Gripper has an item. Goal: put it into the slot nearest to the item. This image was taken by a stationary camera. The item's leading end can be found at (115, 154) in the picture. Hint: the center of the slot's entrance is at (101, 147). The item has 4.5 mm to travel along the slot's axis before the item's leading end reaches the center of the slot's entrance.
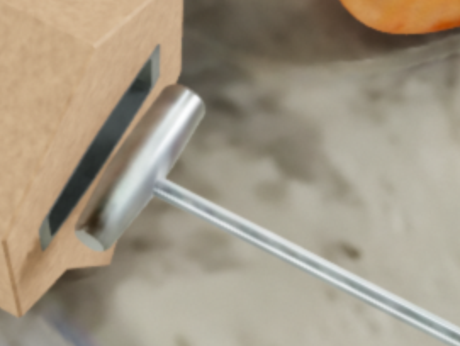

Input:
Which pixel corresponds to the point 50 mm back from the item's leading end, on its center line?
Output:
(338, 267)
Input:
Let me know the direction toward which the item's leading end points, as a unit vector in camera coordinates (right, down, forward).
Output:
[-0.85, -0.44, 0.31]
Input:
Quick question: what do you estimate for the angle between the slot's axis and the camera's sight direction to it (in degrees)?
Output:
75°
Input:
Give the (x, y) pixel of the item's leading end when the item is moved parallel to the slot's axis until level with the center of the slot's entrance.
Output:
(96, 145)
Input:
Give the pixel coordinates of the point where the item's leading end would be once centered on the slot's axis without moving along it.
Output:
(120, 157)
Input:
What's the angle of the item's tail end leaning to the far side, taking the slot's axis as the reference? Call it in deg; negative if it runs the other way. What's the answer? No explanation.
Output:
-1
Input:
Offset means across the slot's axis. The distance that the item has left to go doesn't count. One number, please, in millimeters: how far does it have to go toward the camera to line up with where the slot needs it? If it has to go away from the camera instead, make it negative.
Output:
-5.1 mm
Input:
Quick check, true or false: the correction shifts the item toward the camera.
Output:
False
